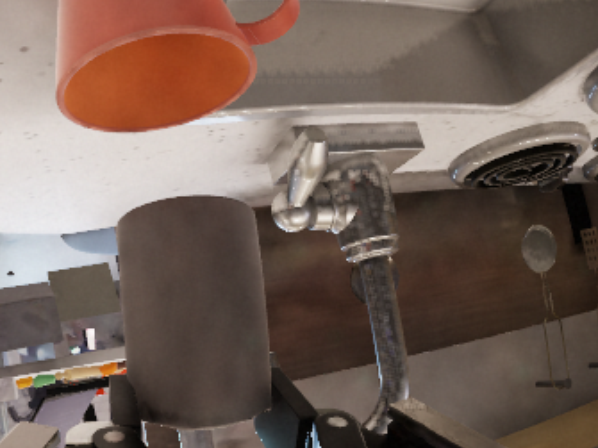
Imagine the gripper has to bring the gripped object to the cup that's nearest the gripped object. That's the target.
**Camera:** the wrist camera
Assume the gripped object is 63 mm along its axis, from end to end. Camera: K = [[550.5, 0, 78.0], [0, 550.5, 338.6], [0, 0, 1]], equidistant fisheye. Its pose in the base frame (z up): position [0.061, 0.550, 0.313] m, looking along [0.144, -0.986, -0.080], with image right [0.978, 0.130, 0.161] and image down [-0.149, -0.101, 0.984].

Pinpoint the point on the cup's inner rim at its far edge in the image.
(167, 126)

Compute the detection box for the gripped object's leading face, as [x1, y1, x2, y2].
[116, 193, 254, 242]

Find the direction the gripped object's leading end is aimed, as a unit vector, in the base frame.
[0.12, -0.04, -0.99]

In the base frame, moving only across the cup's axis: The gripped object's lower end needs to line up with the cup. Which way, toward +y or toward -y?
+y

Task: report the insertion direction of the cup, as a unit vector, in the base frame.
[0.00, 0.00, -1.00]

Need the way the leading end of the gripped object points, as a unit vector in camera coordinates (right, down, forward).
[-0.05, -0.99, 0.14]

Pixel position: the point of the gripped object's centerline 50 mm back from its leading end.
(200, 383)

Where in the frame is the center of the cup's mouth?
(158, 88)

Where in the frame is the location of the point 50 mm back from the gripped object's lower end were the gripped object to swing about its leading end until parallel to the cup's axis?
(215, 381)

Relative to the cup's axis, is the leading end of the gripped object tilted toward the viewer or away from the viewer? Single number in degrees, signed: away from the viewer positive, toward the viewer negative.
5

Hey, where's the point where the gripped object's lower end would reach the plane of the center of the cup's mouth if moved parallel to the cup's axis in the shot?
(163, 124)

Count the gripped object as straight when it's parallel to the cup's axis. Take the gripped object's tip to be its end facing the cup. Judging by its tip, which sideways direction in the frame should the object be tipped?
Left

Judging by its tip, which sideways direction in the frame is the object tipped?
Right

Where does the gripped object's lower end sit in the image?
(185, 220)

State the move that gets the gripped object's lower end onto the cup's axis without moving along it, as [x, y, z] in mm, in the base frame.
[-8.2, 23.2, 0.0]

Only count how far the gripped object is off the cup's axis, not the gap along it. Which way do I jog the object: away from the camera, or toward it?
toward
